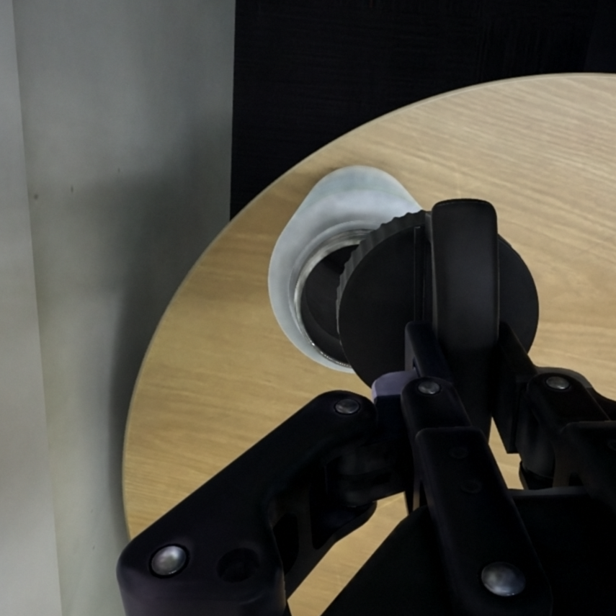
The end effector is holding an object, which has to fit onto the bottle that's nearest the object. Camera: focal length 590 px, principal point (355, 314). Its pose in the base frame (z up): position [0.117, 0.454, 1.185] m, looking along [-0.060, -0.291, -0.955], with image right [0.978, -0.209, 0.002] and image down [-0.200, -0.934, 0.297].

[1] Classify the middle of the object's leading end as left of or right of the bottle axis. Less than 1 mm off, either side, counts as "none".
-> right
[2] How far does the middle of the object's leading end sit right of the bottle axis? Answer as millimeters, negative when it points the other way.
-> 26.0
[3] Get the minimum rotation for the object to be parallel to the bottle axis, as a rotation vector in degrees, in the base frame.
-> [-4, -1, 0]
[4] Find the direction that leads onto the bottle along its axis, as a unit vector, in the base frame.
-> [0.00, 0.00, -1.00]
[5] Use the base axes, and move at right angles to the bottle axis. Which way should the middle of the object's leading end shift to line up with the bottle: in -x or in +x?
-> -x
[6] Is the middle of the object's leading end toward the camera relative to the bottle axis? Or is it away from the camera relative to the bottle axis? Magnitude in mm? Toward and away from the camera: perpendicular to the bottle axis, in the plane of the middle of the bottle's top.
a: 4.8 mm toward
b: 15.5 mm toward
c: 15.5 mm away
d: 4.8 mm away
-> a
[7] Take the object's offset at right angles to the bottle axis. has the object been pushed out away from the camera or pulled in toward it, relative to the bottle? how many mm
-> pulled in toward the camera, 4.8 mm
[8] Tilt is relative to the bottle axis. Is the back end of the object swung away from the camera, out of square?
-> Yes
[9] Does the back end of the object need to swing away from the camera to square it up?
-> No
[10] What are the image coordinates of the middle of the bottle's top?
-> (363, 307)
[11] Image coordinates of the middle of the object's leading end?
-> (429, 301)
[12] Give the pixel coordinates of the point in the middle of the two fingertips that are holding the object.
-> (454, 350)
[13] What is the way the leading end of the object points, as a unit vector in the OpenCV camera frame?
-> [-0.03, -0.35, 0.94]
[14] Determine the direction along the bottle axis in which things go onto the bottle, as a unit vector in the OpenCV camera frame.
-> [0.00, -0.30, 0.95]
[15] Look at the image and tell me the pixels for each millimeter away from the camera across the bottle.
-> 2.3
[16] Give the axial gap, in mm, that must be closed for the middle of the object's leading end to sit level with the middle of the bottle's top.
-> 28.7 mm
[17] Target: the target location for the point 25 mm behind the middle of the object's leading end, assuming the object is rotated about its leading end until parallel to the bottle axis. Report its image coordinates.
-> (438, 322)
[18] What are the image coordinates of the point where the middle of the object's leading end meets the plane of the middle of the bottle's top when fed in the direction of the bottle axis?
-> (421, 282)
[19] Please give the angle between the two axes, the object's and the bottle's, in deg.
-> 4
